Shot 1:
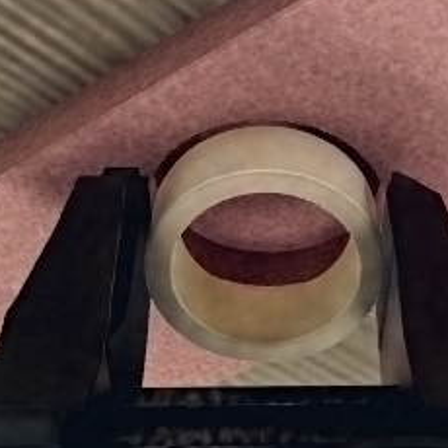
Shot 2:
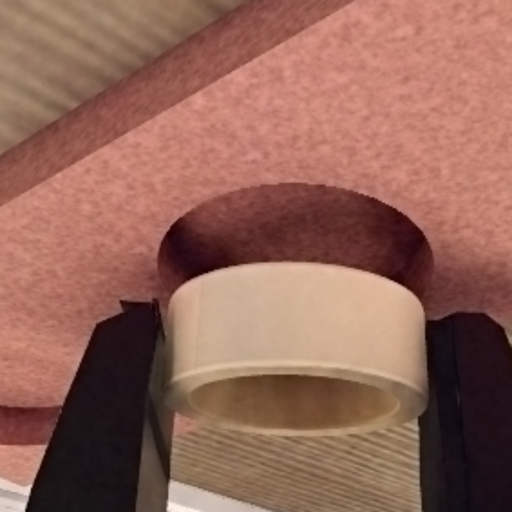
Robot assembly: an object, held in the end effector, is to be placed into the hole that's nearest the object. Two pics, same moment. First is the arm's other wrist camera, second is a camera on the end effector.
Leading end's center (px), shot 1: (265, 220)
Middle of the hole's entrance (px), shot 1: (267, 209)
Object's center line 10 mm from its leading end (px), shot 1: (265, 254)
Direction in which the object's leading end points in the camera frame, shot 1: [-0.06, -0.45, 0.89]
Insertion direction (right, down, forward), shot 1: [-0.03, -0.62, 0.78]
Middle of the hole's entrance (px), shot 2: (295, 272)
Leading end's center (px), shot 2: (296, 311)
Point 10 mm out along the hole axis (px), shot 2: (295, 326)
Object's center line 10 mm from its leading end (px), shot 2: (294, 372)
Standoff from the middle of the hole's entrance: 5 mm
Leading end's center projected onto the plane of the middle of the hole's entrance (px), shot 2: (296, 282)
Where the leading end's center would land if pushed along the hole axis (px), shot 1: (266, 199)
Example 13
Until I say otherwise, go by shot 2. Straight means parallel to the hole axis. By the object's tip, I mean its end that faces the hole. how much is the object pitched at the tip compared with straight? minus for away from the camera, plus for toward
+11°
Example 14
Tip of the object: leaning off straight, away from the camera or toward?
Toward
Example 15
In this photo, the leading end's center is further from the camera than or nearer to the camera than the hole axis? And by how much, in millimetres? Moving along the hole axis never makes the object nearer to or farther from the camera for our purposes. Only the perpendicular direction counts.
Further, 3 mm
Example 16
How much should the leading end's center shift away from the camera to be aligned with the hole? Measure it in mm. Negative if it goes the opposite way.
-3
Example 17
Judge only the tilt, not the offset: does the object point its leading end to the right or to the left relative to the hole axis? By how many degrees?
Right, 1°
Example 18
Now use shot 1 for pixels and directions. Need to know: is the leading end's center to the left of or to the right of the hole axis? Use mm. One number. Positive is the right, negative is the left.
0
